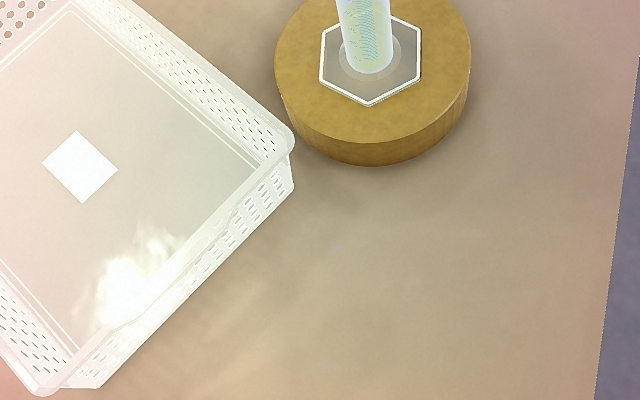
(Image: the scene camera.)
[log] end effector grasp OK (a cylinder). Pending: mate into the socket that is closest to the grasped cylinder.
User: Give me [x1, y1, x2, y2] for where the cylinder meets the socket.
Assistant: [270, 0, 450, 180]
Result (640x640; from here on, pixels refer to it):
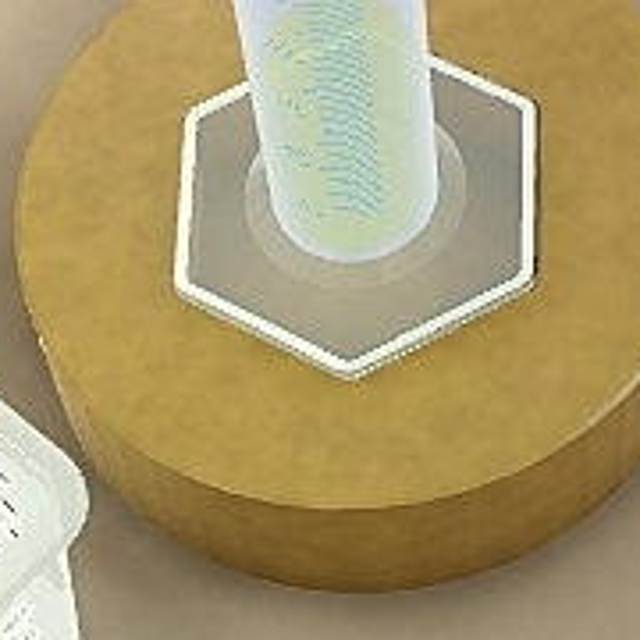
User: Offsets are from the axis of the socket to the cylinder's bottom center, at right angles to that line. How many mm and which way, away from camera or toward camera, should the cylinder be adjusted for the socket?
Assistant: 5.4 mm away from the camera.
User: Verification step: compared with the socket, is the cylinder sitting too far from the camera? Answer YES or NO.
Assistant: NO
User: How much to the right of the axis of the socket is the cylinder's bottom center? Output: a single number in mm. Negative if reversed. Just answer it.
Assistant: -0.6
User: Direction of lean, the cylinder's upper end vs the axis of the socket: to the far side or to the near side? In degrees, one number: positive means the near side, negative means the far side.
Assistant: 0
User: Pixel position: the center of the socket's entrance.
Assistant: (358, 193)
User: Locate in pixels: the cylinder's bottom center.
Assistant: (356, 203)
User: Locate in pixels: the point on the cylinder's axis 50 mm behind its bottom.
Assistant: (335, 46)
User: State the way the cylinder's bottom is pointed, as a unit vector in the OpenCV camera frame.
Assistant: [0.14, 0.36, 0.92]
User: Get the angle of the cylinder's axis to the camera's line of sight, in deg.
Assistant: 33°
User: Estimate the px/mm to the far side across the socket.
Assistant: 4.4
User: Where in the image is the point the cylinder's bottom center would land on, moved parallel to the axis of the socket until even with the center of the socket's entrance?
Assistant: (358, 217)
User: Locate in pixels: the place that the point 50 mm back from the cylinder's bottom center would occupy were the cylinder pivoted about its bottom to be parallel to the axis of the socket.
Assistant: (337, 44)
